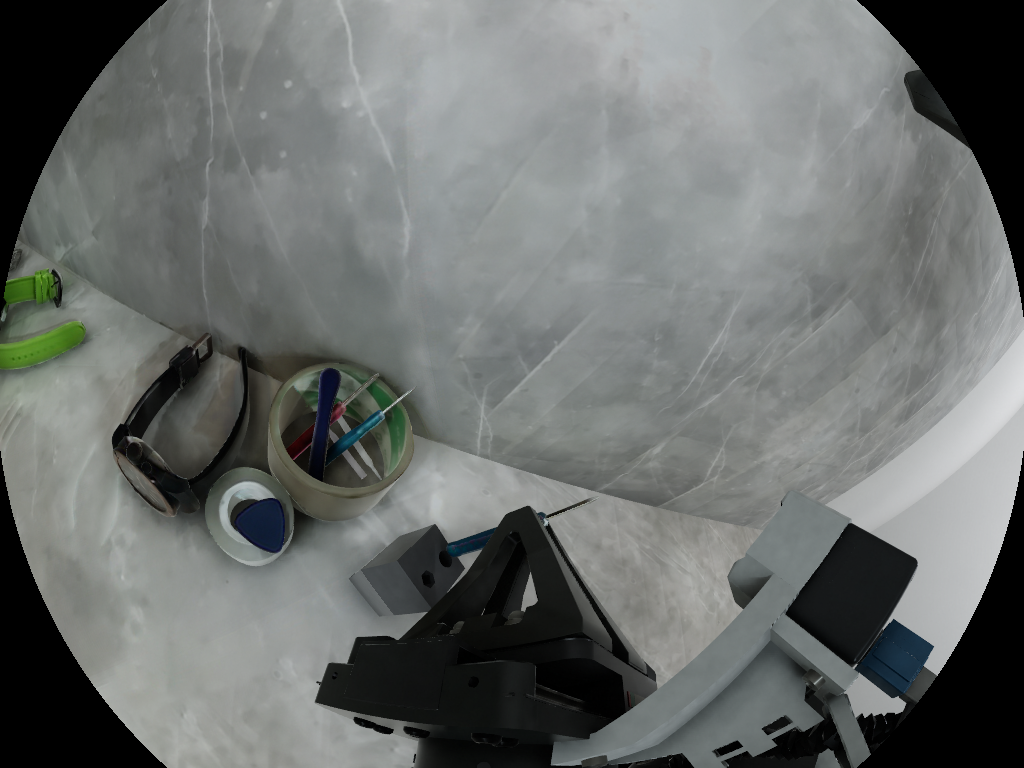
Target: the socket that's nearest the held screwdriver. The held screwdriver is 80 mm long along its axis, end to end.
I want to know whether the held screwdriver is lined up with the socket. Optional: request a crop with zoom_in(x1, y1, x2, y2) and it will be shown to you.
zoom_in(400, 500, 500, 600)
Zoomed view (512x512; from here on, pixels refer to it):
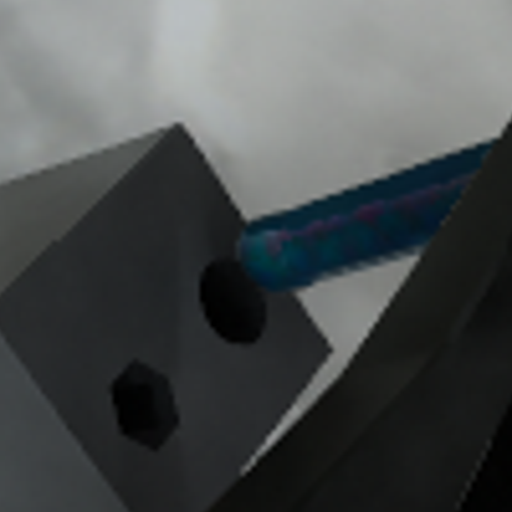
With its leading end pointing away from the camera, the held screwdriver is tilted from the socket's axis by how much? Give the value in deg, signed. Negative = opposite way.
-4
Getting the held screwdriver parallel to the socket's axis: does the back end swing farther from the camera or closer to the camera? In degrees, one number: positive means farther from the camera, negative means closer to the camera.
-4
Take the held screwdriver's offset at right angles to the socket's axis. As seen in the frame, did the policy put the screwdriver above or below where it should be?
Above
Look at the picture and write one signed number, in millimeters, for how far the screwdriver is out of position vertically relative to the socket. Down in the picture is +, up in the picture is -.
-3.6 mm
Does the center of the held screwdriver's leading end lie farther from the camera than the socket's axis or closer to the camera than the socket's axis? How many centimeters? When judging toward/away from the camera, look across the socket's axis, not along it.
farther, 0.34 cm
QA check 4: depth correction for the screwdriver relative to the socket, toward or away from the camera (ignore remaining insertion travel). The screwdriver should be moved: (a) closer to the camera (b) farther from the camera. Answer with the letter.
a
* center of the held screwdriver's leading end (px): [252, 259]
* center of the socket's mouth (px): [233, 302]
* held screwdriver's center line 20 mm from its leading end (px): [415, 209]
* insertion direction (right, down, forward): [-0.81, 0.46, 0.35]
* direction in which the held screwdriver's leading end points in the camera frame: [-0.84, 0.46, 0.30]
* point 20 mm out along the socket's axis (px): [390, 258]
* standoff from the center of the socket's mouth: 0.11 cm
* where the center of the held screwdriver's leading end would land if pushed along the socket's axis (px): [244, 262]
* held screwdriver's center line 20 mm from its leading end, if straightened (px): [409, 213]
